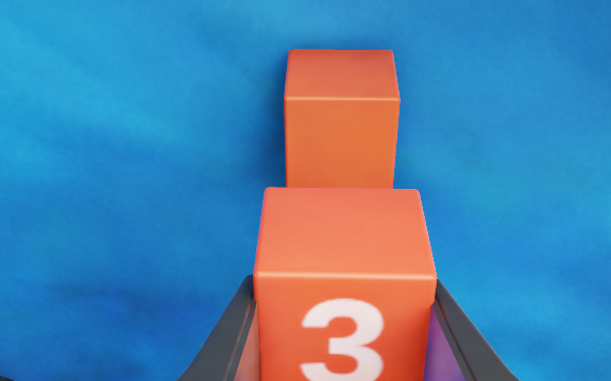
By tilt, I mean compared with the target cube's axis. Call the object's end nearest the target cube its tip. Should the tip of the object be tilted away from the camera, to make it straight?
No
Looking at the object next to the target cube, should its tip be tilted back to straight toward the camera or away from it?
Its tip should be tilted back toward the camera.
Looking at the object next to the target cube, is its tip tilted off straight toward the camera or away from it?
Its tip is tilted off away from the camera.
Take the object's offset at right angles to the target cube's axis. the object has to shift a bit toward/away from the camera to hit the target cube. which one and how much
away, 9.2 mm
